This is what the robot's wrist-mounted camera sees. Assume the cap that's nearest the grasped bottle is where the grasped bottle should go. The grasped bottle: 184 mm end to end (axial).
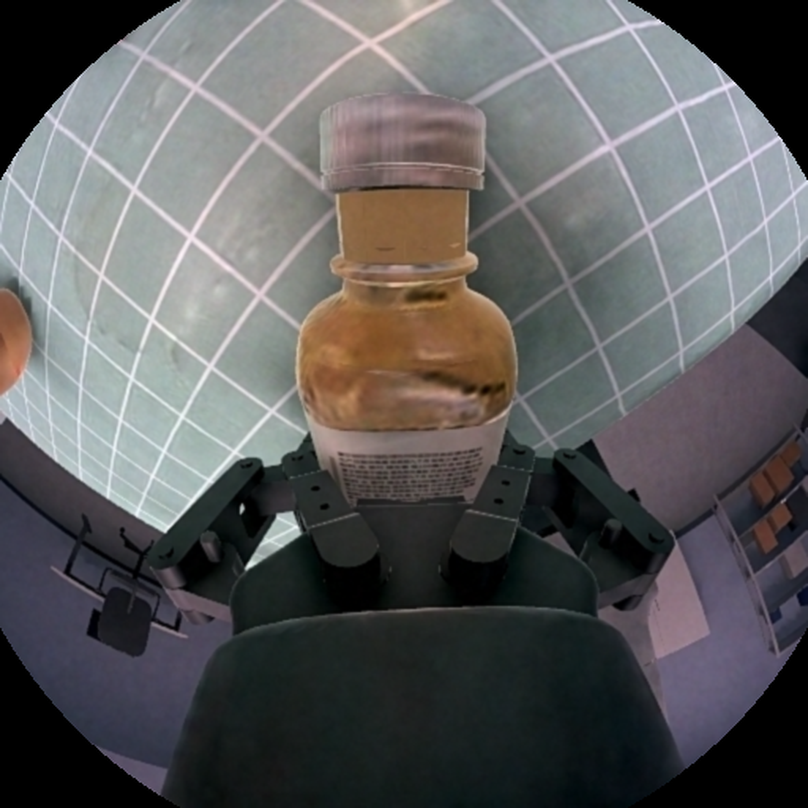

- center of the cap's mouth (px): [402, 185]
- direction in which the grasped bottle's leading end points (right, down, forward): [-0.02, -0.78, -0.62]
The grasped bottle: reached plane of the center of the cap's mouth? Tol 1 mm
yes
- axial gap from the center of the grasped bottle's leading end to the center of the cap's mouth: 0.09 cm
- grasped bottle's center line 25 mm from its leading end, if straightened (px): [402, 274]
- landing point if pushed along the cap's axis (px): [402, 185]
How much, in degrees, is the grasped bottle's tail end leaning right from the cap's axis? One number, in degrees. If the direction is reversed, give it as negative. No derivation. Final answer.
+1.3
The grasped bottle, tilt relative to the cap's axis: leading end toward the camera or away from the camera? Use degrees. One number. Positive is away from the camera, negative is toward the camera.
+0.4
